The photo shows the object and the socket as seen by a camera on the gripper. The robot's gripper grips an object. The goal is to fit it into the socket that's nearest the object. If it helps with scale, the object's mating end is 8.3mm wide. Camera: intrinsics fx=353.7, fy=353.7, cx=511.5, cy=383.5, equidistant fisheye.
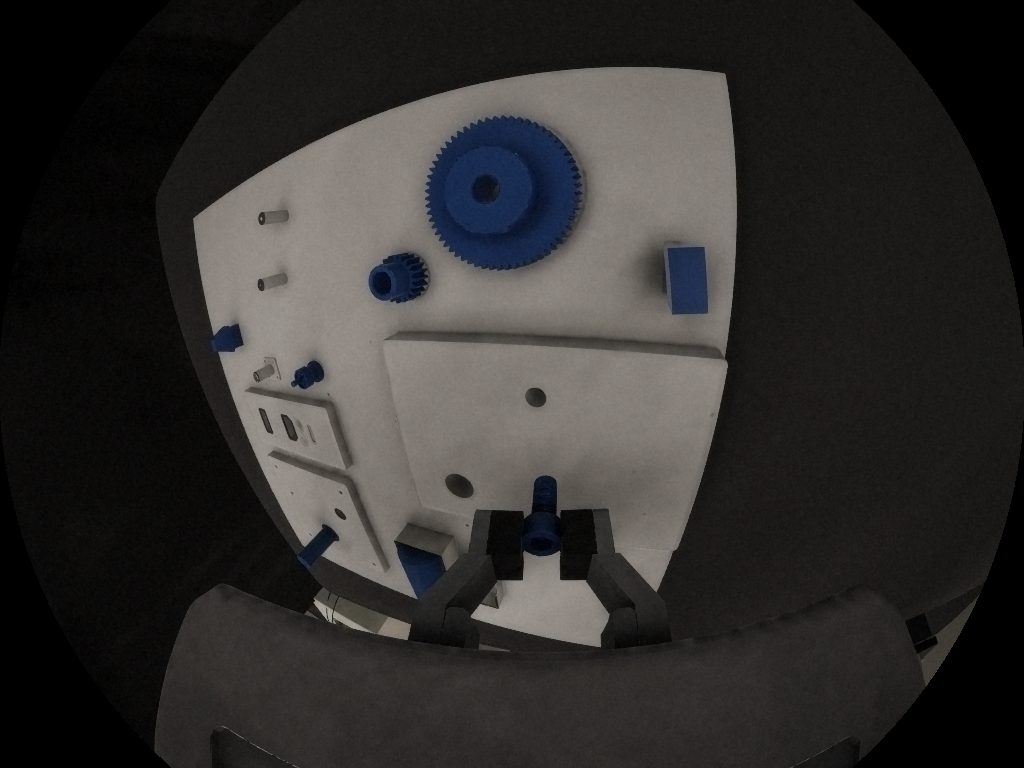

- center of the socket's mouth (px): (535, 397)
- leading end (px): (545, 482)
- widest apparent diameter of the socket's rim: 21 px
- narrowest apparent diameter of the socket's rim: 18 px
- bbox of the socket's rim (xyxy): [525, 388, 545, 407]
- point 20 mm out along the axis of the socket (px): (521, 421)
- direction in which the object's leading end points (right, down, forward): [0.12, -0.42, 0.90]
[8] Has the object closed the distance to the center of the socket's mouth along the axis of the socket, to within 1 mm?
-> no
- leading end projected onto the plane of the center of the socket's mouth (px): (562, 438)
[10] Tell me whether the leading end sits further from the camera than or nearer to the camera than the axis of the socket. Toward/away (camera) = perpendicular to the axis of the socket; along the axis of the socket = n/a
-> further
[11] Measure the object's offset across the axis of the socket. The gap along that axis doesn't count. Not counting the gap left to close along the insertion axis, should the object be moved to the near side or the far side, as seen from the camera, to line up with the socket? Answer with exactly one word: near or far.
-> near
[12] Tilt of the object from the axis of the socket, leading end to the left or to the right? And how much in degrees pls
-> left, 11°
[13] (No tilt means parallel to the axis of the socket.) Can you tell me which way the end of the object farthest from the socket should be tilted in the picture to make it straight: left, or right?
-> Left
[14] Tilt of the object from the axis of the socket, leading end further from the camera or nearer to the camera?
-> further
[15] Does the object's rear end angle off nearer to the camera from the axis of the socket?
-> yes
